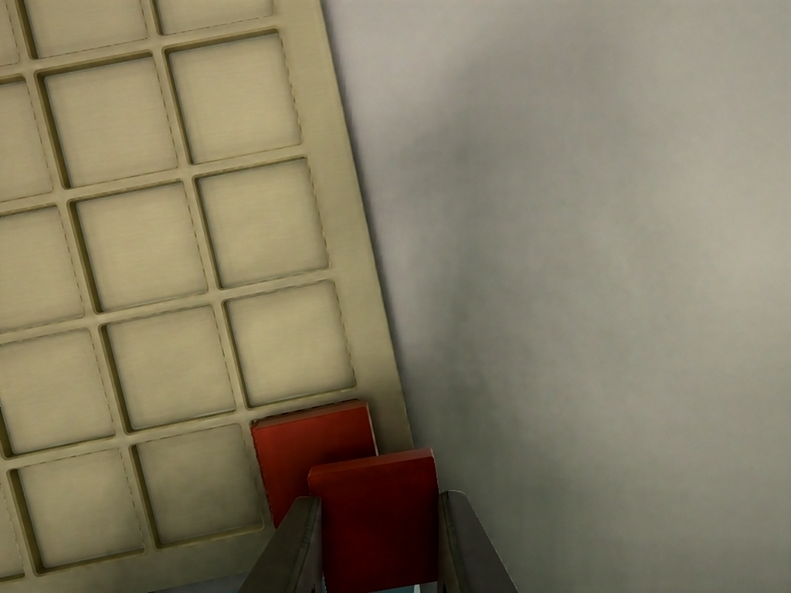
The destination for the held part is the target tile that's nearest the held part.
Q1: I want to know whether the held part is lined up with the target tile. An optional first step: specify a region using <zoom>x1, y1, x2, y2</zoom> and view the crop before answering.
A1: <zoom>60, 123, 530, 593</zoom>
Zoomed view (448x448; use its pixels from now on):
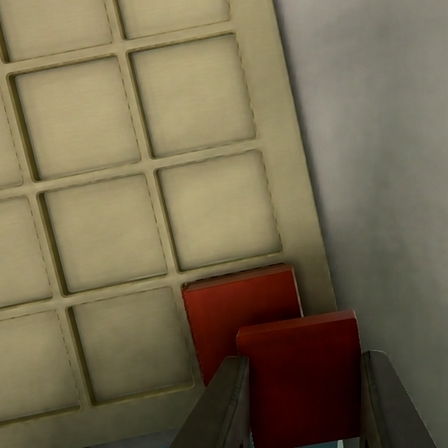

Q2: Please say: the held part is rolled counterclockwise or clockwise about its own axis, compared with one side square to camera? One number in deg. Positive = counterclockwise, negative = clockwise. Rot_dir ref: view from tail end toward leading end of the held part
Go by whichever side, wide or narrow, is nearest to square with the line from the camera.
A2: 10

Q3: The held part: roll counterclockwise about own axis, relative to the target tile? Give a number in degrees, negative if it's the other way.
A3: -3

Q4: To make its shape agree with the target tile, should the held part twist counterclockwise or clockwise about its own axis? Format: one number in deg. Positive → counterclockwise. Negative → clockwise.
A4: 3

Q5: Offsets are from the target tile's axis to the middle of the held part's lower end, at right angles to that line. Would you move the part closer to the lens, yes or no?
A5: Yes

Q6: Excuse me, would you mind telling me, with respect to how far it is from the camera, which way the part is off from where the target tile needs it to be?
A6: Too far from the camera

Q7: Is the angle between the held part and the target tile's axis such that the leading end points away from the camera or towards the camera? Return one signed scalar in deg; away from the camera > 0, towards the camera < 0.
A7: 1

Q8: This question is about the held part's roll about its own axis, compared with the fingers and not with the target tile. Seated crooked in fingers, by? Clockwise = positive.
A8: -9°

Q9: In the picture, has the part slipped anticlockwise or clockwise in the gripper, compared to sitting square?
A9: anticlockwise

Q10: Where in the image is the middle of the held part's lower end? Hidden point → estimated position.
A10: (305, 373)

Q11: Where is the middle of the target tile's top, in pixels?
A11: (249, 333)

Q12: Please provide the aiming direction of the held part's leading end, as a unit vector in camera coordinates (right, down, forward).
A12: [-0.02, -0.04, 1.00]

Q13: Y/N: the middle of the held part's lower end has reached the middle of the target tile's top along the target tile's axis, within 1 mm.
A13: No

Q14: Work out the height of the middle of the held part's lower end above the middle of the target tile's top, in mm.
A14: 6.5 mm

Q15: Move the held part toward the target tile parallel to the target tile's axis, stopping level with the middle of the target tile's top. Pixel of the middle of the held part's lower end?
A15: (305, 359)
